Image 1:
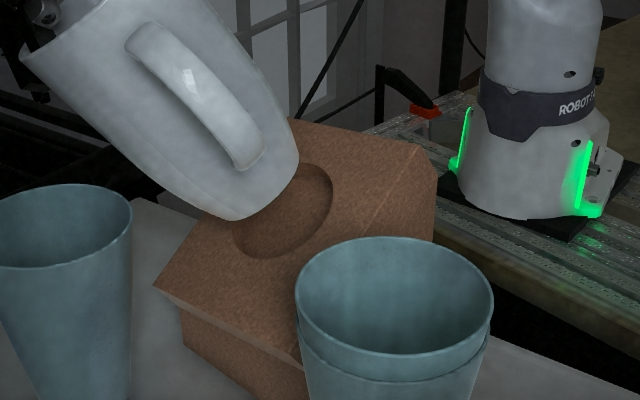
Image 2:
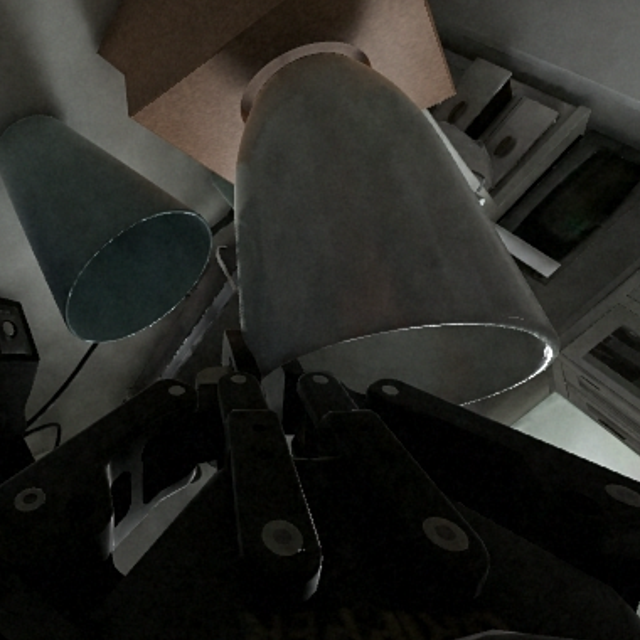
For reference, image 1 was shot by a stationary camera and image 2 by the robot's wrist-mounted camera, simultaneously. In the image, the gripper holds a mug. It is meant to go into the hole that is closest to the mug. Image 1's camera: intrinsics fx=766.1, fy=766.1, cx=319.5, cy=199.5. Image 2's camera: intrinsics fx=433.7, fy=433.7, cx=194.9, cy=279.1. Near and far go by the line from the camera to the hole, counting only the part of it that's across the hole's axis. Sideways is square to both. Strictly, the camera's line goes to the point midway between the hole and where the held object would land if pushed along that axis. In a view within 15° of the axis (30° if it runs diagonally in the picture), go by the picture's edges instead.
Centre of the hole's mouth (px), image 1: (281, 209)
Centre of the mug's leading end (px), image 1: (259, 183)
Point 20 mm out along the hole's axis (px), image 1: (264, 190)
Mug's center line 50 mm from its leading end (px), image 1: (207, 126)
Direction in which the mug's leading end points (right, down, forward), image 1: [0.57, 0.66, 0.50]
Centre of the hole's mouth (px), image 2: (304, 97)
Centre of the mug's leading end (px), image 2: (310, 109)
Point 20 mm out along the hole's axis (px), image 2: (312, 126)
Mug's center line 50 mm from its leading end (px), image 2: (330, 179)
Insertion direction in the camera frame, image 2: [-0.13, -0.93, 0.34]
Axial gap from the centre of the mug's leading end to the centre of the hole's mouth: 0.018 m
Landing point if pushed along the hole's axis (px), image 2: (303, 83)
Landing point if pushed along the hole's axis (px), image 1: (273, 200)

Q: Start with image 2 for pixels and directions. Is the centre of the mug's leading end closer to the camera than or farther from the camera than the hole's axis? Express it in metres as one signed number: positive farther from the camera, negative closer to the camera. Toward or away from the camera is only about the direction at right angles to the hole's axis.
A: -0.011

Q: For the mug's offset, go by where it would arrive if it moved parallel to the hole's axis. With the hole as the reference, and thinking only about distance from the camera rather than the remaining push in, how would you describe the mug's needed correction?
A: Further from the camera

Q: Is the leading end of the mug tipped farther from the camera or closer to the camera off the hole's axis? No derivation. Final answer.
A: Farther

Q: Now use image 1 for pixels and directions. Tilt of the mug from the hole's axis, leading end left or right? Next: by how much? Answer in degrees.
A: Right, 1 degree

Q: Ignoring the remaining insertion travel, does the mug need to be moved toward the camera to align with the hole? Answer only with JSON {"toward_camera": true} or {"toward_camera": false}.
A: {"toward_camera": true}
